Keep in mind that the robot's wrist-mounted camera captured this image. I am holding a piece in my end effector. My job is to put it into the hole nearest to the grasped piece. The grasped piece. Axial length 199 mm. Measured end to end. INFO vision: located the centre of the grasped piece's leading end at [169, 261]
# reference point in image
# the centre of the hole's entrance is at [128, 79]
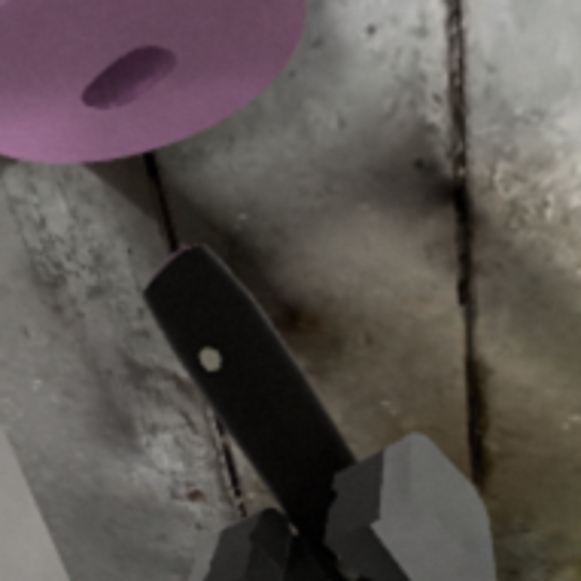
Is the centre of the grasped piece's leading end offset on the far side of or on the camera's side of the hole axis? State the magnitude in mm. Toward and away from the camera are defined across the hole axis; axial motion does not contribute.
Far side, 0.5 mm
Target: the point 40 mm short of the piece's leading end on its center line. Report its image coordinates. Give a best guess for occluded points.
[292, 450]
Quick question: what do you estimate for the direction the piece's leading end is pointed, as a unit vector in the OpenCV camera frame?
[-0.53, -0.83, 0.19]
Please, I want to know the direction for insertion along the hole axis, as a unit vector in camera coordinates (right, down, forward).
[-0.25, -0.95, 0.21]
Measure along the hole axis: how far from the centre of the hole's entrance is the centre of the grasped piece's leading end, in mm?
37.0 mm
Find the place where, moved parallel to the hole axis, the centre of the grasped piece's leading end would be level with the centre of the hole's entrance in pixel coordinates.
[121, 83]
